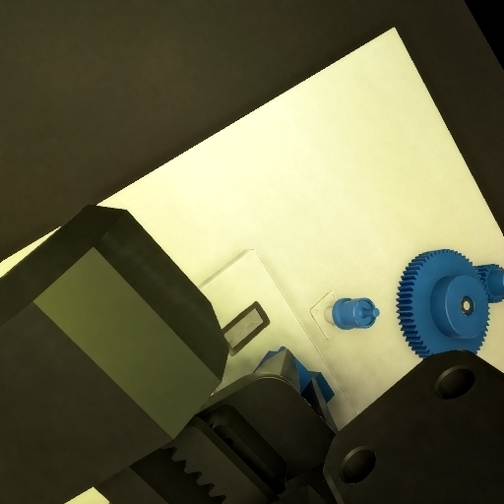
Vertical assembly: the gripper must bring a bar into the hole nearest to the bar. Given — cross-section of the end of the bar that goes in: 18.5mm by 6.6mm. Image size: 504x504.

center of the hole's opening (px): (244, 327)
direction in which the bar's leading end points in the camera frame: [-0.50, 0.12, 0.86]
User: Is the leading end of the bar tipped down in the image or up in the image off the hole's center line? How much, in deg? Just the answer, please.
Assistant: 0 deg
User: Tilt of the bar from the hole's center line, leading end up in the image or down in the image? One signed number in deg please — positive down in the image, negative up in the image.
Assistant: 0
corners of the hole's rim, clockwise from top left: (223, 334), (255, 307), (264, 321), (232, 349)
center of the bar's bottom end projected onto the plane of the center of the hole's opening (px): (245, 371)
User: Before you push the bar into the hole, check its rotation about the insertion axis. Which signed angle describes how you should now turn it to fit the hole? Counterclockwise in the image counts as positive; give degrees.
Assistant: -12°
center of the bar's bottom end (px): (261, 373)
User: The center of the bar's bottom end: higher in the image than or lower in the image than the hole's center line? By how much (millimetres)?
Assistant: 18 mm lower
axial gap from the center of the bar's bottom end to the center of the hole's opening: 13 mm
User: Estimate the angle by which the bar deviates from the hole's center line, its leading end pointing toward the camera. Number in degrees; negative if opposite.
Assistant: 0
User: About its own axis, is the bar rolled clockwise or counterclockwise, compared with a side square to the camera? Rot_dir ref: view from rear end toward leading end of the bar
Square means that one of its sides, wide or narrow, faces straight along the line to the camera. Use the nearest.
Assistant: clockwise
